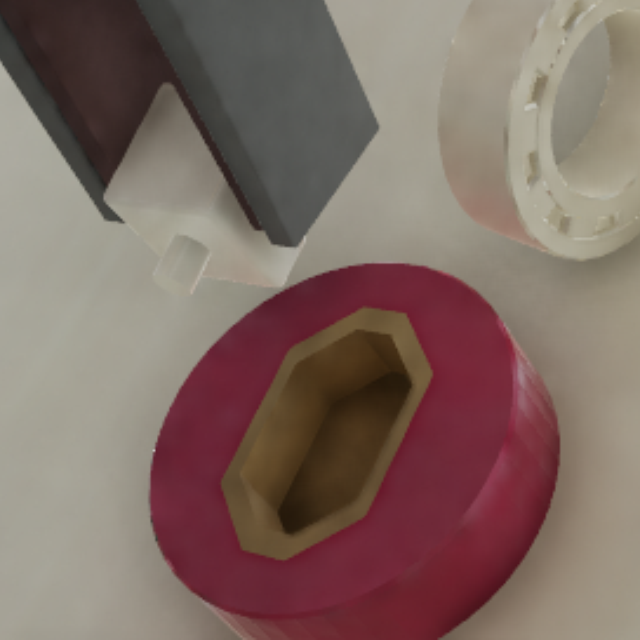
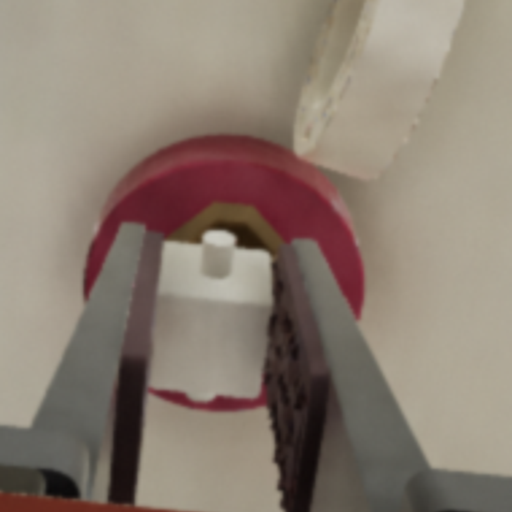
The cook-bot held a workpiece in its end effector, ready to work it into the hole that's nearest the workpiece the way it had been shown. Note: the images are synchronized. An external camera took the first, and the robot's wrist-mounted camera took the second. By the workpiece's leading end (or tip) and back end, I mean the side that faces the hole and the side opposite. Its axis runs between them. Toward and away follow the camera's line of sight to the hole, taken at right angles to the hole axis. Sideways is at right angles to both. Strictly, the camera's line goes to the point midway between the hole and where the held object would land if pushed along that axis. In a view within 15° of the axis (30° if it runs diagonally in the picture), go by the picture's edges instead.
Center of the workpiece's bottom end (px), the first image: x=257, y=223
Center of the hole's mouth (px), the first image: x=325, y=429
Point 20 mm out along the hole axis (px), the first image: x=251, y=343
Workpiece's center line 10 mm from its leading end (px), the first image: x=215, y=178
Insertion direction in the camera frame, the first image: [0.42, 0.59, 0.69]
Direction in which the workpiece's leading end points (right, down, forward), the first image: [0.44, 0.53, 0.72]
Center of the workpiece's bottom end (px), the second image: x=210, y=290
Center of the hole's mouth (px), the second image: x=222, y=294
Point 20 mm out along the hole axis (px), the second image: x=221, y=347
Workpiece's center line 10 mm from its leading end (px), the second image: x=209, y=323
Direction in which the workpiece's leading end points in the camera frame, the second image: [0.09, -0.54, 0.84]
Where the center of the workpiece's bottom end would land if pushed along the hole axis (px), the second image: x=212, y=227
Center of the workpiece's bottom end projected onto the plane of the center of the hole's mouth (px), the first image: x=349, y=338
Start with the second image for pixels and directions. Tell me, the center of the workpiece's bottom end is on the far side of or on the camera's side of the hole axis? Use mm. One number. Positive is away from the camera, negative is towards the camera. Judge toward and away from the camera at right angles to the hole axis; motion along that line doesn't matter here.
-13.5
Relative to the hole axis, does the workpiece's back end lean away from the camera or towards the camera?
Away
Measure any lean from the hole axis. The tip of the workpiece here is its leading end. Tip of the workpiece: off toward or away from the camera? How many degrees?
Toward, 3°
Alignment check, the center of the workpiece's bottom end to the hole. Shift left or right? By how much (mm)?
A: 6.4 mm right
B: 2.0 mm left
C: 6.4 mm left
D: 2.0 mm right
D
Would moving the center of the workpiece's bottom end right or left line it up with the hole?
Right
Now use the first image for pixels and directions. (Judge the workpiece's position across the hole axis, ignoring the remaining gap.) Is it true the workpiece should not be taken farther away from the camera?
Yes
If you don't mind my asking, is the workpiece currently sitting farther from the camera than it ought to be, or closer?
farther
